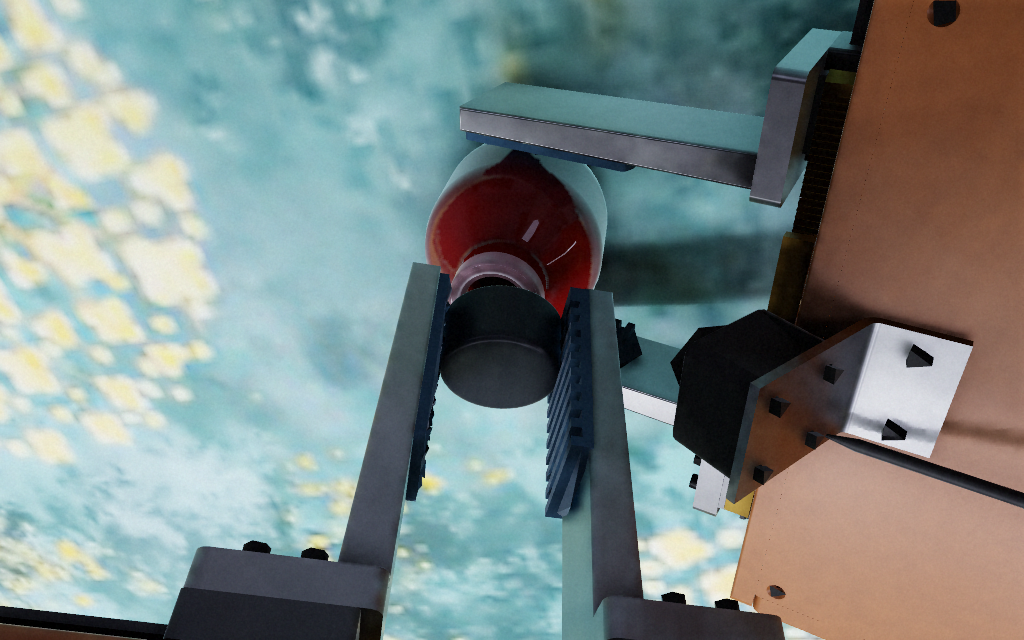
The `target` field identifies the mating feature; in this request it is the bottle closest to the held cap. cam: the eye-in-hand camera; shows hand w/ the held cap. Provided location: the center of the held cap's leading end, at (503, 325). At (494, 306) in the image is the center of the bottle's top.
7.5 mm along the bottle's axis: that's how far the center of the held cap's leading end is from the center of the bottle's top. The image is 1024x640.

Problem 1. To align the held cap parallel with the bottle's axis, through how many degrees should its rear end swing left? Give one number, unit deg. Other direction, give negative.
10
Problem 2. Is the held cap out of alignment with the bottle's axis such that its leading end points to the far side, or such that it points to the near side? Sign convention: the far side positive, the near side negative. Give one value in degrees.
-14
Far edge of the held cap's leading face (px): (488, 360)
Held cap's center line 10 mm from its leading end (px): (500, 361)
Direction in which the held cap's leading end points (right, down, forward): [0.05, -0.75, 0.66]
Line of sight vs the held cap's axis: 49 degrees
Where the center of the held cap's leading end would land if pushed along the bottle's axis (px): (508, 307)
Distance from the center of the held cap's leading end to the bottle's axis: 3.2 mm
